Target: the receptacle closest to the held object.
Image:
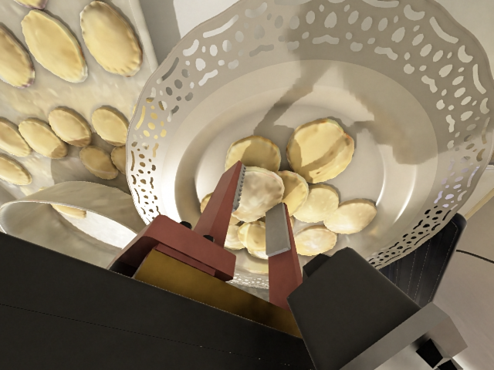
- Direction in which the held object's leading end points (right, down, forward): [-0.03, -0.53, 0.85]
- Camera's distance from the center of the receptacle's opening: 15.3 cm
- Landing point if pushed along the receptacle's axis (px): [251, 191]
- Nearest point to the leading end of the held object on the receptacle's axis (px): [286, 220]
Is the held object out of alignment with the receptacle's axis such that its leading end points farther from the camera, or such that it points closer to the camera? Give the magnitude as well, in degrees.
0°
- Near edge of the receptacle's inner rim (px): [280, 87]
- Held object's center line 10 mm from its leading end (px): [252, 203]
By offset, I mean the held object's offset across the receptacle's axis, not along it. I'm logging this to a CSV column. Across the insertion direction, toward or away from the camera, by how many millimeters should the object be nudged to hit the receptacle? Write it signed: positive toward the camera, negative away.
-32.8
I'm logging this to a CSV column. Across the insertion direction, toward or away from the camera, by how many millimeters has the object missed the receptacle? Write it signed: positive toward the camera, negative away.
32.8
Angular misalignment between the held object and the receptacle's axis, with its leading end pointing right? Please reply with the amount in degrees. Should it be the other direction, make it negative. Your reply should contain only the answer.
-5
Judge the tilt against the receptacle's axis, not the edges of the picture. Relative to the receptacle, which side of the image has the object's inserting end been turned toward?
Left
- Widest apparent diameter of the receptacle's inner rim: 243 px
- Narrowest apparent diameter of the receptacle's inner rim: 182 px
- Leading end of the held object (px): [251, 196]
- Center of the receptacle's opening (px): [285, 215]
